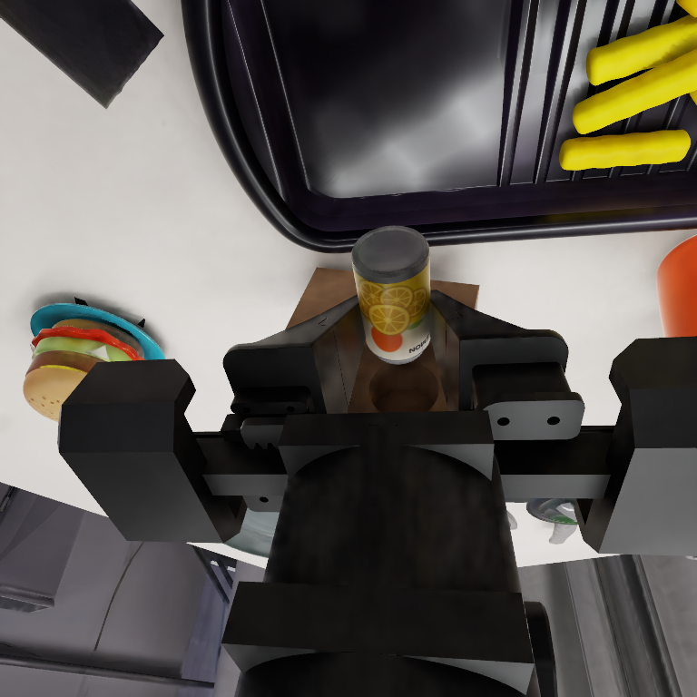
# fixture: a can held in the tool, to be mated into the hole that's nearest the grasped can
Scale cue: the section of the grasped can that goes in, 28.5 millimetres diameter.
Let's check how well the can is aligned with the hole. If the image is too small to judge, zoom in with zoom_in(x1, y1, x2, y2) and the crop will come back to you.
zoom_in(240, 210, 500, 470)
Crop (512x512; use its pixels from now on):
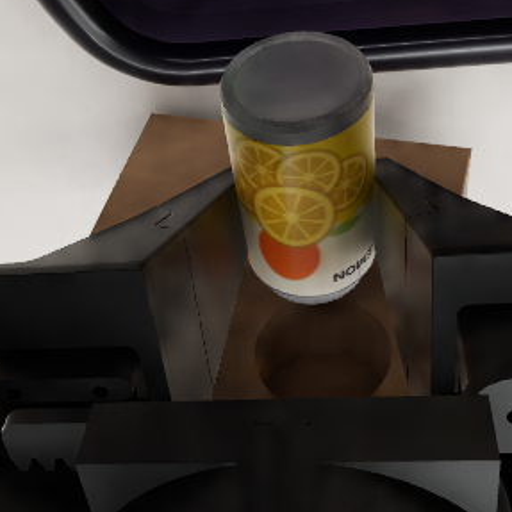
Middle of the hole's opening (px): (322, 351)
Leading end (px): (313, 263)
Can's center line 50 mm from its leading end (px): (295, 89)
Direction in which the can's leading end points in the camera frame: [0.15, 0.63, 0.76]
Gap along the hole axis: 0.030 m
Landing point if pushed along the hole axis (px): (319, 339)
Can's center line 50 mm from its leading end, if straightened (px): (299, 90)

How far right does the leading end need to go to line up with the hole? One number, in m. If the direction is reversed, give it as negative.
0.000

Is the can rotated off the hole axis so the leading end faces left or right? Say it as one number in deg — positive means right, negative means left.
+1

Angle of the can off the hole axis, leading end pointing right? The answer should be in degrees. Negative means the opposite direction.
+1

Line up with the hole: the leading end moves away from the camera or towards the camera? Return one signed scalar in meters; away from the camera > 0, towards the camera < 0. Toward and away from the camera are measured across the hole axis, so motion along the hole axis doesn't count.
-0.004

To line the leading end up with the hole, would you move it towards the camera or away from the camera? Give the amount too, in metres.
Towards, 0.004 m
